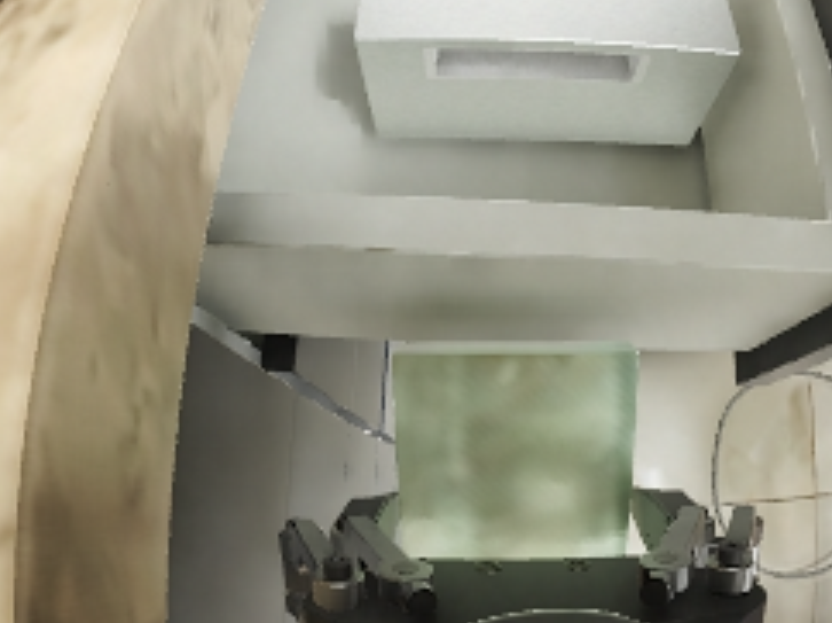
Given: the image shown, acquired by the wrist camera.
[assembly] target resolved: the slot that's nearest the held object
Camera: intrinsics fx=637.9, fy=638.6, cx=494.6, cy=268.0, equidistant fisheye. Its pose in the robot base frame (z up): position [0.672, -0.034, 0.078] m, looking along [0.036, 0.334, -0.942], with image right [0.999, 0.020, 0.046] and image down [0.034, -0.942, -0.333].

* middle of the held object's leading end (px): (515, 347)
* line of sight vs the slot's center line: 52°

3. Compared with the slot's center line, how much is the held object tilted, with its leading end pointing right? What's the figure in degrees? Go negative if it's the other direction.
1

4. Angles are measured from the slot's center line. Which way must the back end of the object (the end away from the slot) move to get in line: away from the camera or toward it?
Toward it

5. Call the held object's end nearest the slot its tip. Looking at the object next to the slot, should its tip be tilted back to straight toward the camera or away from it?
Its tip should be tilted back away from the camera.

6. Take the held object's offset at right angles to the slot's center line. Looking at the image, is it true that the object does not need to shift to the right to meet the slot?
No
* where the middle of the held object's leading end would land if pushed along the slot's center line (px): (510, 65)
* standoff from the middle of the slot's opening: 114.0 mm
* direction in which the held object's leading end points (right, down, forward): [-0.01, -0.99, -0.11]

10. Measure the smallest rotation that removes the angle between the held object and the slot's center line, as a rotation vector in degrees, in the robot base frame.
[-26, -1, -1]
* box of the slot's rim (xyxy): [434, 49, 641, 82]
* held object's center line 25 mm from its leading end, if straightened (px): (516, 422)

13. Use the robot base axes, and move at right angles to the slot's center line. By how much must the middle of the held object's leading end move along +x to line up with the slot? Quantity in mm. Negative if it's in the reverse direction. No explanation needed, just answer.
11.0
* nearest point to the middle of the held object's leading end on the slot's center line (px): (548, 346)
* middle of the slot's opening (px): (537, 64)

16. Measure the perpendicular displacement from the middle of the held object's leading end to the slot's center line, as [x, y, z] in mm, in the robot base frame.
[11.0, 0.3, 0.9]

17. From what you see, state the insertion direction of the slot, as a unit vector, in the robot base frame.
[-0.03, 1.00, 0.00]

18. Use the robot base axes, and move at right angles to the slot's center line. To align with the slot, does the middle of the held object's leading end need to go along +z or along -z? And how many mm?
Can't tell exactly from this view: somewhere between 4.0 mm -z and 6.0 mm +z. I'd look again from closer, or from another side.

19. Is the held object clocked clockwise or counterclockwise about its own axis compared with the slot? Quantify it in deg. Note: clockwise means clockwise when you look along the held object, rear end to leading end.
3° counterclockwise
